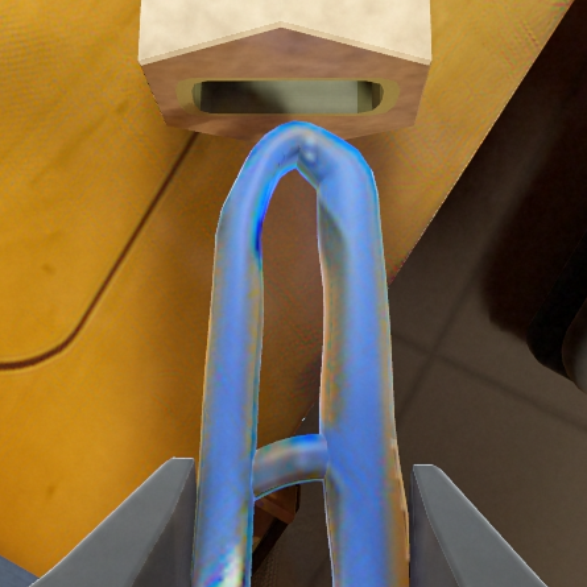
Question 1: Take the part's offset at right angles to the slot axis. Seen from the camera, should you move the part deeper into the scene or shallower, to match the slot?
Deeper
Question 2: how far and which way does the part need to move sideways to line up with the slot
1.7 mm left
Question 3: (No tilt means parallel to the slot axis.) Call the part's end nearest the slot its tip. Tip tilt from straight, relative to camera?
4° away from the camera.
